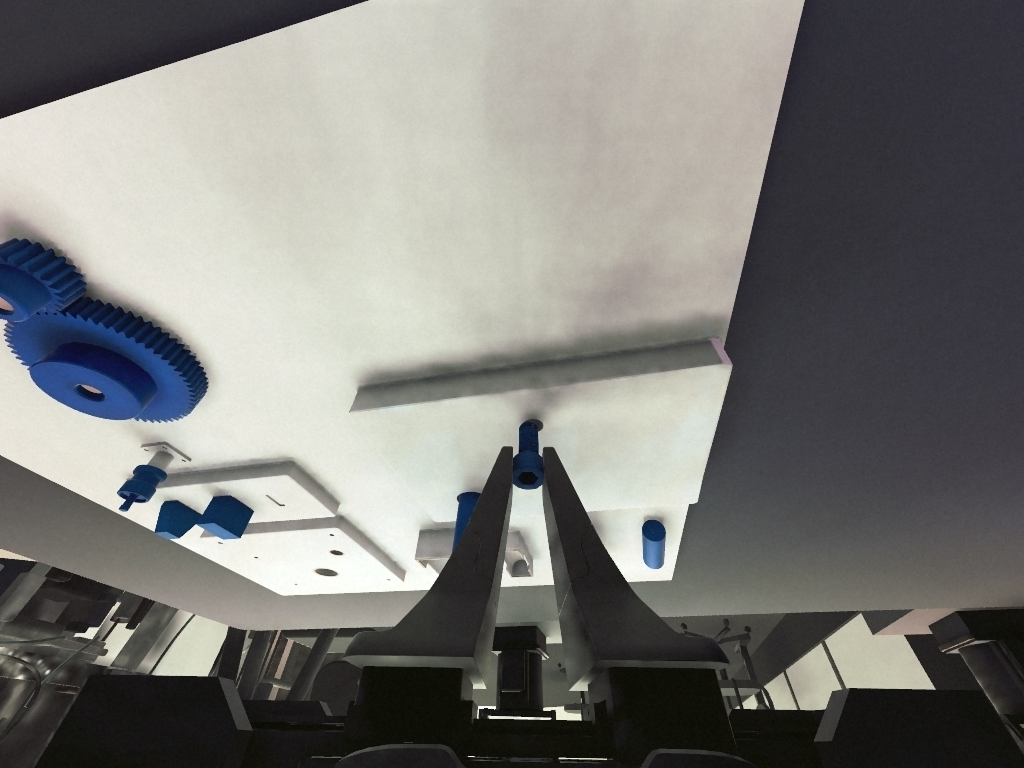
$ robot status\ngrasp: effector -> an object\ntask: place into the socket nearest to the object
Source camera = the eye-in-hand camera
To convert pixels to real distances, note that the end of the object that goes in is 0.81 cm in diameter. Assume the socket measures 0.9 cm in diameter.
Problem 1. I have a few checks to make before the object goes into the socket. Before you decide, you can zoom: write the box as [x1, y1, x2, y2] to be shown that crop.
[480, 390, 590, 500]
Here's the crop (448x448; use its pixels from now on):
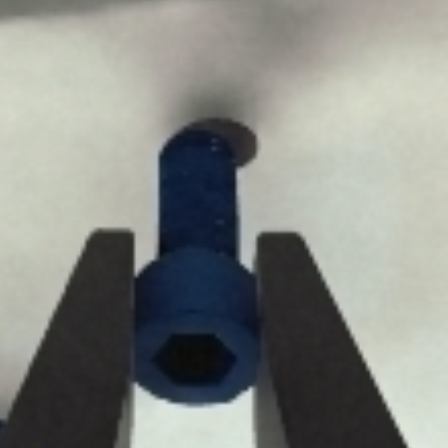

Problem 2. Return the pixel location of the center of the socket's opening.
(215, 147)

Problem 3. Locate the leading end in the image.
(197, 155)

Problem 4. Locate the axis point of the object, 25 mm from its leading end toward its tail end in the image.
(195, 334)

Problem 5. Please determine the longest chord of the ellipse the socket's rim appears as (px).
86 px

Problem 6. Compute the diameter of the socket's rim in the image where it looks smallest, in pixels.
53 px

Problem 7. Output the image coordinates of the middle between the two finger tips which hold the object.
(182, 258)

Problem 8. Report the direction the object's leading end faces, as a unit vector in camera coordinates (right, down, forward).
[0.04, -0.56, 0.83]

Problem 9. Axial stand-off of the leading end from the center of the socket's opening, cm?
0.15 cm

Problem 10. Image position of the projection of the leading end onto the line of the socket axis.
(215, 158)

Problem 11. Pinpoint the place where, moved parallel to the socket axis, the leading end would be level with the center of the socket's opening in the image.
(197, 144)

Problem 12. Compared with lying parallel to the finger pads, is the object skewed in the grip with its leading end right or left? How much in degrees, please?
right, 2 degrees

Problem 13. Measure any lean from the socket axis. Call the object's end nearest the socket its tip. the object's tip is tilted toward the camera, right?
no

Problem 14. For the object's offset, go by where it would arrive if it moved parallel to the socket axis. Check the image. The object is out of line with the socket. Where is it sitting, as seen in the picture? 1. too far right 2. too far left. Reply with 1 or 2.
2

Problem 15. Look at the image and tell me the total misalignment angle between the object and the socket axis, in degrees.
12 degrees
